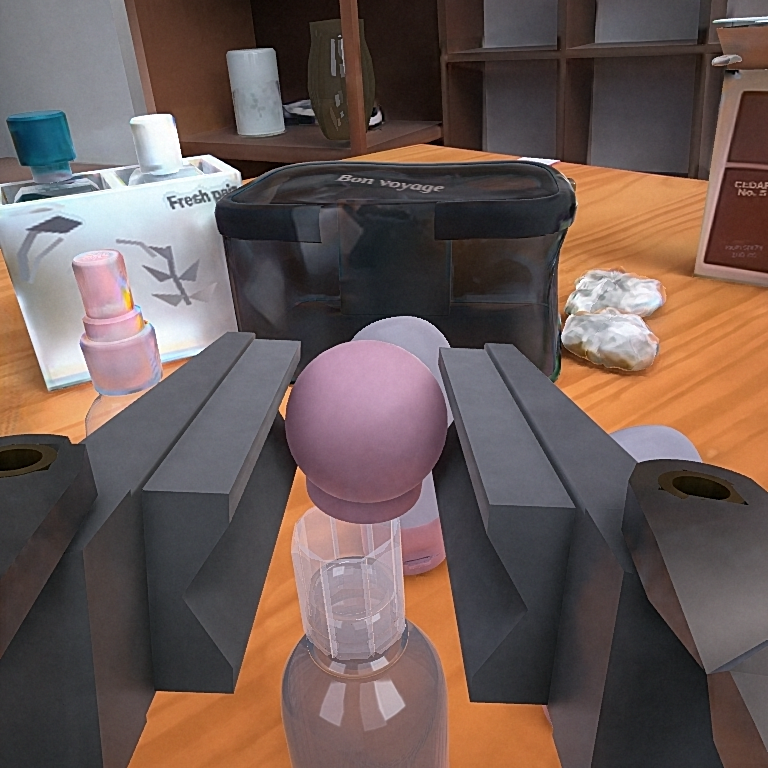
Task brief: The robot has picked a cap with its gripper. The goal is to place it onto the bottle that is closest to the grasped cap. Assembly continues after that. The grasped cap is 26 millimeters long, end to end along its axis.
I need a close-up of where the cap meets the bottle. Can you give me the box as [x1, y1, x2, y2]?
[180, 300, 510, 630]
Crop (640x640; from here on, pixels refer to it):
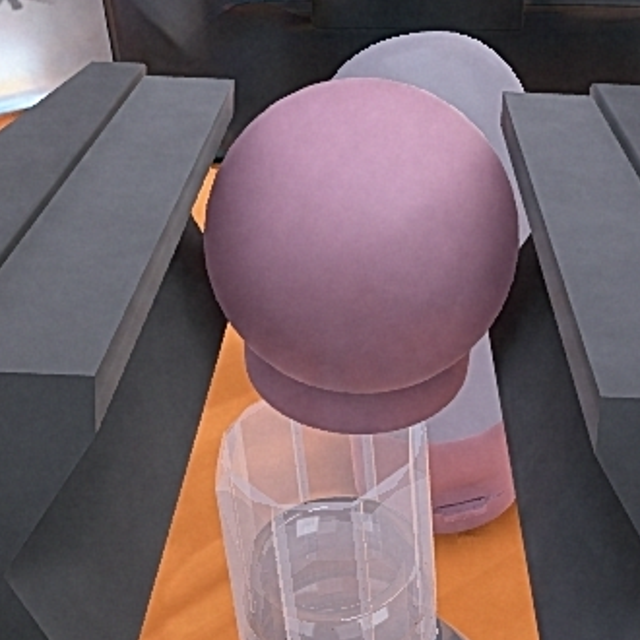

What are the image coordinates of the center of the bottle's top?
[321, 441]

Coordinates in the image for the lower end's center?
[356, 356]

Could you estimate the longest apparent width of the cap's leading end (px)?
224 px

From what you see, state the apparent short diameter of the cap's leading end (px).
149 px

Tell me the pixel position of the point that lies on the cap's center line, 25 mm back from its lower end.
[367, 106]

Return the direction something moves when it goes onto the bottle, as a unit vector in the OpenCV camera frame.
[0.06, 0.88, 0.47]

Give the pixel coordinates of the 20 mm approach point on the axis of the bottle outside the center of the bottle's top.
[299, 240]

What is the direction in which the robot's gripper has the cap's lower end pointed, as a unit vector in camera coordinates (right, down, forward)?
[-0.05, 0.84, 0.54]

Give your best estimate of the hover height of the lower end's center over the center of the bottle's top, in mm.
4.9 mm

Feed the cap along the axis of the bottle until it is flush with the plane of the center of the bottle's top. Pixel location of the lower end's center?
[360, 401]

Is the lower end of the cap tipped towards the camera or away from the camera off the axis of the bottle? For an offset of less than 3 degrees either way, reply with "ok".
away

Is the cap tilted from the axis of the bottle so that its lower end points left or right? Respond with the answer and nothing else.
left

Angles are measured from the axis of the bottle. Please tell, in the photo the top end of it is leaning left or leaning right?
right

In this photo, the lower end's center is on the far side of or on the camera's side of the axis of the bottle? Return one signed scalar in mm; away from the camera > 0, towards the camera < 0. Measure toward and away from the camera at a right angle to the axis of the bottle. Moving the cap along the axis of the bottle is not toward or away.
4.7

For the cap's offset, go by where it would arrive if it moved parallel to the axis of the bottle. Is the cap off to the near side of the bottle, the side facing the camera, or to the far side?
far
